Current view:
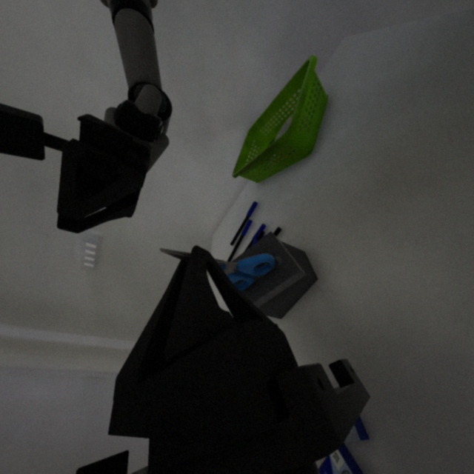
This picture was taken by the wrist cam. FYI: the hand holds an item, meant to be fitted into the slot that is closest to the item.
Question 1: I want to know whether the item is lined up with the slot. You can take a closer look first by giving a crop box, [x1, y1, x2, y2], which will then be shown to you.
[130, 200, 300, 370]
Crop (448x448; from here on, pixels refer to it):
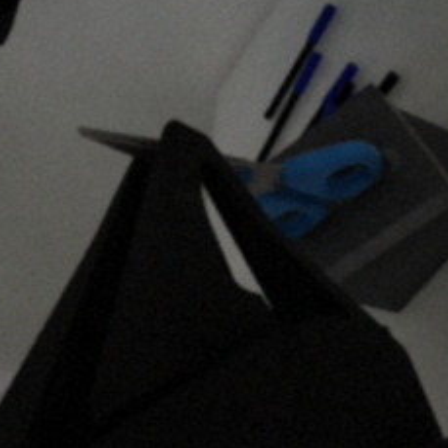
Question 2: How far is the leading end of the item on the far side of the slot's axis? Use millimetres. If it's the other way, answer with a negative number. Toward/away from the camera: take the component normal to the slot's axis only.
-3.5
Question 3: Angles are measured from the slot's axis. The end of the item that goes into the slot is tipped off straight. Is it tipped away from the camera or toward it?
toward
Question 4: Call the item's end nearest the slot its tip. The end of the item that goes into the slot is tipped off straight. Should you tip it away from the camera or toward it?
away
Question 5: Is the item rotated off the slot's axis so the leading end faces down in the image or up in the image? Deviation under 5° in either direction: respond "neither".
neither
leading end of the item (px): (335, 200)
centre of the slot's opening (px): (331, 200)
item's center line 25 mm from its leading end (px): (308, 193)
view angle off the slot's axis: 22°
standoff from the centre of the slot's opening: 3.9 mm
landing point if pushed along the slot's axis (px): (339, 201)
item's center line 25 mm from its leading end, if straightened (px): (313, 194)
